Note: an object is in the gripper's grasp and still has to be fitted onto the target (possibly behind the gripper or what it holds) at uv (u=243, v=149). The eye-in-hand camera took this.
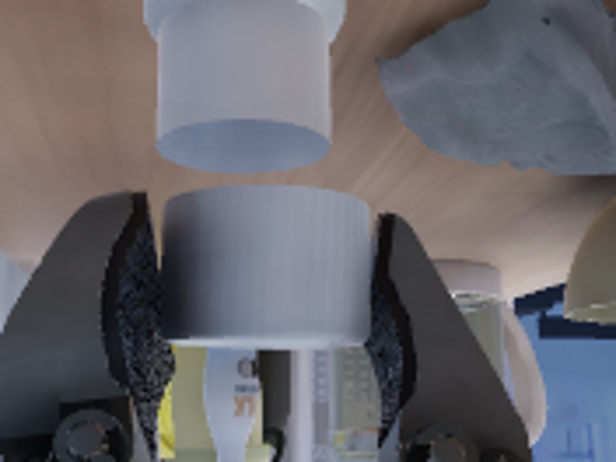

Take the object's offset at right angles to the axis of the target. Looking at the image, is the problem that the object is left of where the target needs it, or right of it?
It's right of it.
